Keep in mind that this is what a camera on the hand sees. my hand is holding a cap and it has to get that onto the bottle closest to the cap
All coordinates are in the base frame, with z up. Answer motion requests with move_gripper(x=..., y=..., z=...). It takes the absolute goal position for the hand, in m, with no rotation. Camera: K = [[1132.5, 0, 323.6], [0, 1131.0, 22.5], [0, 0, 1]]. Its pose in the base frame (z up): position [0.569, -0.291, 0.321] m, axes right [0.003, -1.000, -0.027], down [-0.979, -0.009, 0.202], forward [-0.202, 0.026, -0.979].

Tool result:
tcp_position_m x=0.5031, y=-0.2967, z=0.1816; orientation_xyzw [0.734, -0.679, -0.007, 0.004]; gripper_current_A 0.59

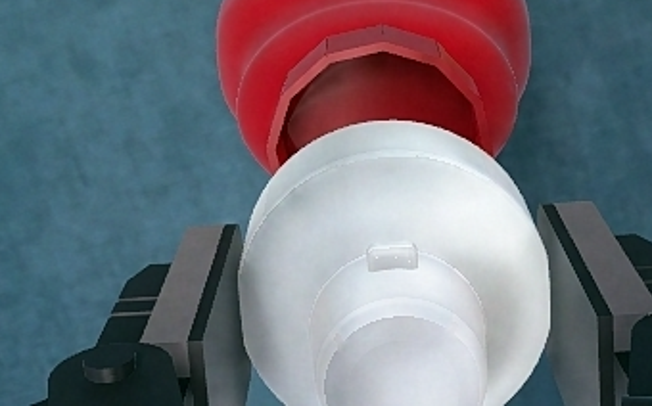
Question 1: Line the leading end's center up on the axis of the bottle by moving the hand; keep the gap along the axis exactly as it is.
move_gripper(x=0.5126, y=-0.2956, z=0.1816)
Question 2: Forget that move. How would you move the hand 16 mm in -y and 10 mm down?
move_gripper(x=0.5031, y=-0.3127, z=0.1716)
